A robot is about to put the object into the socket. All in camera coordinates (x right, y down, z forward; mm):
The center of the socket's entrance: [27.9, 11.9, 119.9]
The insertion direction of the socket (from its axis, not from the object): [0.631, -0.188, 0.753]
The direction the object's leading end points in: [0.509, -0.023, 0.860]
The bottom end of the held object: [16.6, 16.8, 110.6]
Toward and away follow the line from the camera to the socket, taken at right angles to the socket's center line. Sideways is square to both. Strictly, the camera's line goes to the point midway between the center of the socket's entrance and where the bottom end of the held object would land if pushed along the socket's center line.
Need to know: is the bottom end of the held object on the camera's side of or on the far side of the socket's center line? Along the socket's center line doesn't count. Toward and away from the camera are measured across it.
Far side

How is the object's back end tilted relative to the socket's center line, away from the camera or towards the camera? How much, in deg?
13° towards

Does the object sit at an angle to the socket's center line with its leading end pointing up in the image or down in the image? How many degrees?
3° down
